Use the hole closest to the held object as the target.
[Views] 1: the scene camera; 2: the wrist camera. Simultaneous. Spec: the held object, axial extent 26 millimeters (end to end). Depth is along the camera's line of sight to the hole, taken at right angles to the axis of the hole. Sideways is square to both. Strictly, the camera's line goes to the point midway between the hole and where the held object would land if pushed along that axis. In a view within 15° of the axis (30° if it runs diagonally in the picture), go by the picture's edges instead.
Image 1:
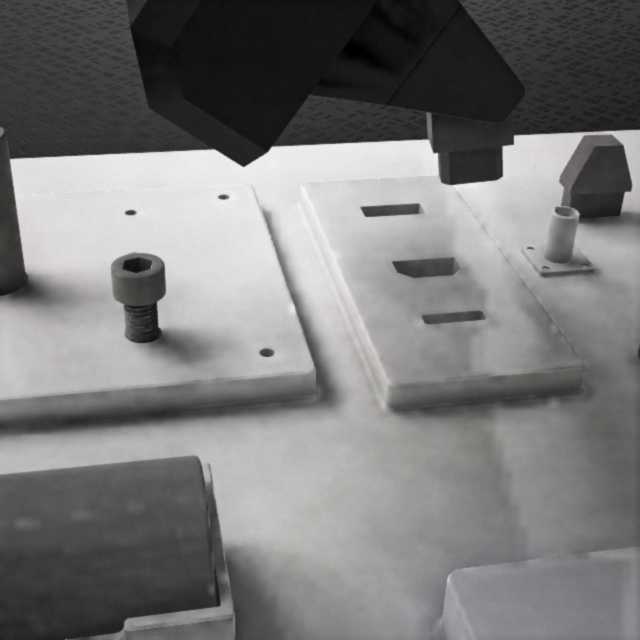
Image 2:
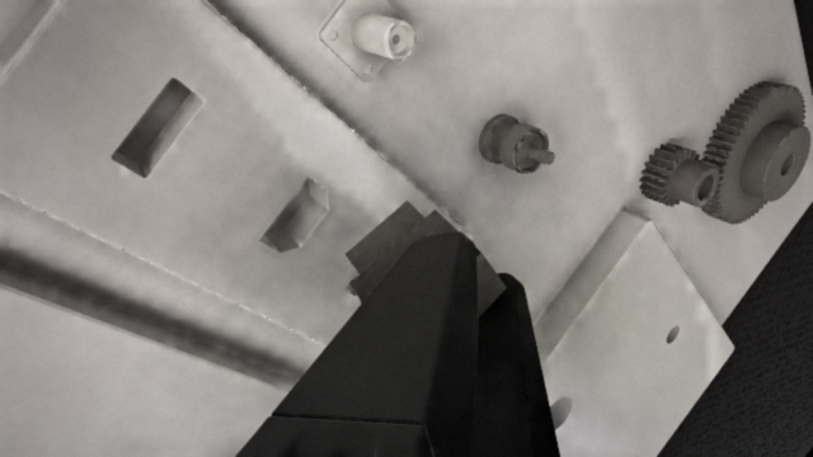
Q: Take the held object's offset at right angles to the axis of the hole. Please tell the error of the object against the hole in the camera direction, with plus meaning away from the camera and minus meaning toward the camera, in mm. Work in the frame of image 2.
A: +1.2 mm
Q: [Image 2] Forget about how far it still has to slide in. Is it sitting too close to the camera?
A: No
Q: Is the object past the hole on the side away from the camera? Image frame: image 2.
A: Yes
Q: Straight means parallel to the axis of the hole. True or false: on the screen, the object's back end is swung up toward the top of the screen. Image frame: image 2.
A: False
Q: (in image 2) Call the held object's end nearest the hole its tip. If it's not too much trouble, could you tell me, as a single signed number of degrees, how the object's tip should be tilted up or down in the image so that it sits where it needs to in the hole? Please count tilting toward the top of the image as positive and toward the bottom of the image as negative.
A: -8°
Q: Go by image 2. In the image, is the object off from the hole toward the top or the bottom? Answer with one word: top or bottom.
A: top
